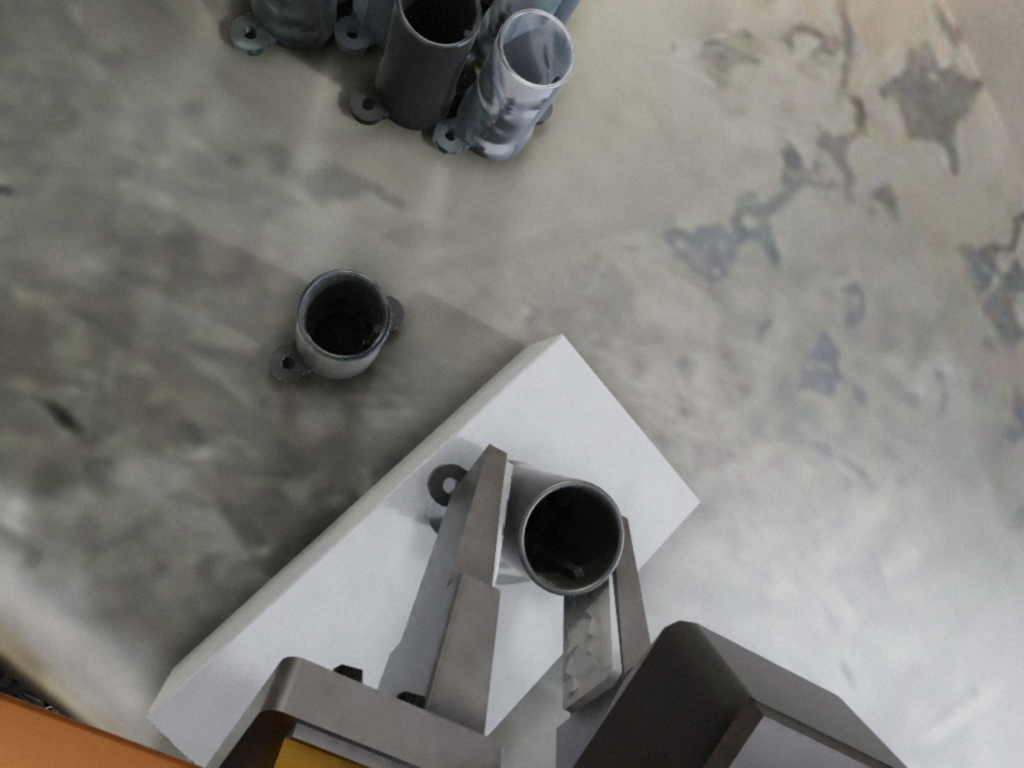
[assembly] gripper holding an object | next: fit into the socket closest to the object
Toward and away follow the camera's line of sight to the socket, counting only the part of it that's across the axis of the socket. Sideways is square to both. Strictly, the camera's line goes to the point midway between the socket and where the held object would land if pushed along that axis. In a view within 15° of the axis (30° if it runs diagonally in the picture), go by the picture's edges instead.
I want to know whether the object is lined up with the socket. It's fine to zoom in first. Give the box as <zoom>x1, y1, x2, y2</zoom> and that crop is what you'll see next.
<zoom>230, 390, 580, 740</zoom>
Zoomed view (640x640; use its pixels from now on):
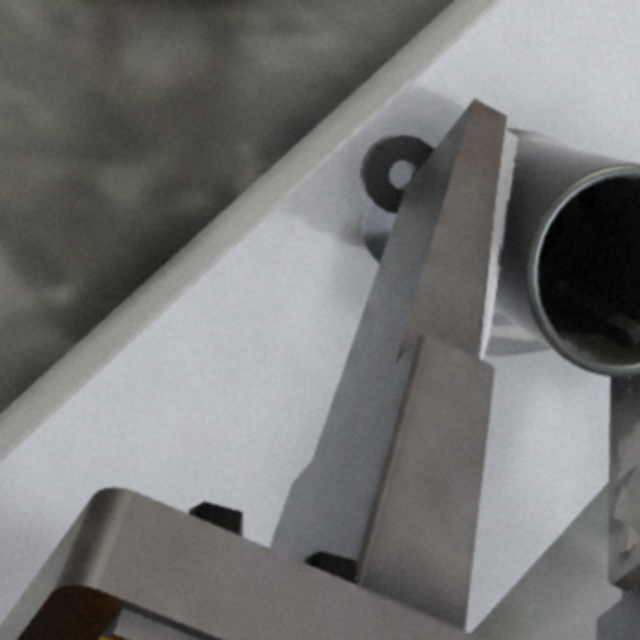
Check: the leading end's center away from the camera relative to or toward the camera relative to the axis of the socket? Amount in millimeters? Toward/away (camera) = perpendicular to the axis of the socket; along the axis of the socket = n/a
toward, 7.1 mm
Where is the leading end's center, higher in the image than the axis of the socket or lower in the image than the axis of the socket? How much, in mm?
higher, 5.9 mm
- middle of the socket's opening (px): (507, 265)
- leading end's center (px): (503, 214)
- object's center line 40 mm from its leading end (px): (610, 262)
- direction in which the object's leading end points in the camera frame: [-0.29, 0.06, 0.96]
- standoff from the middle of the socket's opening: 9.4 mm
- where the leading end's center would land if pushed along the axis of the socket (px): (485, 206)
